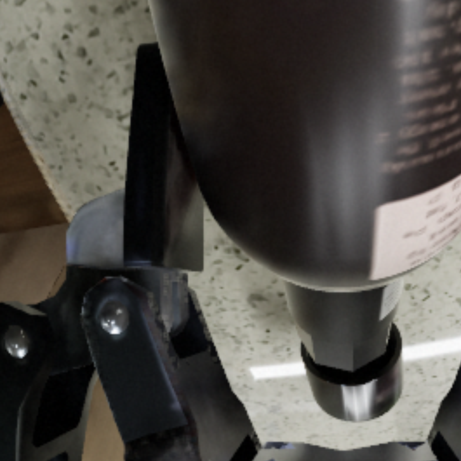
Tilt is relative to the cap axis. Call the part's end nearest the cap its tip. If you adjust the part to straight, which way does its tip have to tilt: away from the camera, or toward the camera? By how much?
Toward the camera, 16.6 degrees
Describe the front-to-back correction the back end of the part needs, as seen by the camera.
Leaning away from the camera
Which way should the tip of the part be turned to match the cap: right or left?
Right
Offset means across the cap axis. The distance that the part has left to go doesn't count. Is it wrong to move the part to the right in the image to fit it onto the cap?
No
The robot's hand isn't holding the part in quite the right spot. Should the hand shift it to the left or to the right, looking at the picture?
It should shift it to the right.
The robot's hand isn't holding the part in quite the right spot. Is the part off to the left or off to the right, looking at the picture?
It's off to the left.
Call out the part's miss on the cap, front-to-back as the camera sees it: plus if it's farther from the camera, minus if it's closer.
-7 mm
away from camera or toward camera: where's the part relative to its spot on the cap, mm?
toward camera, 7 mm
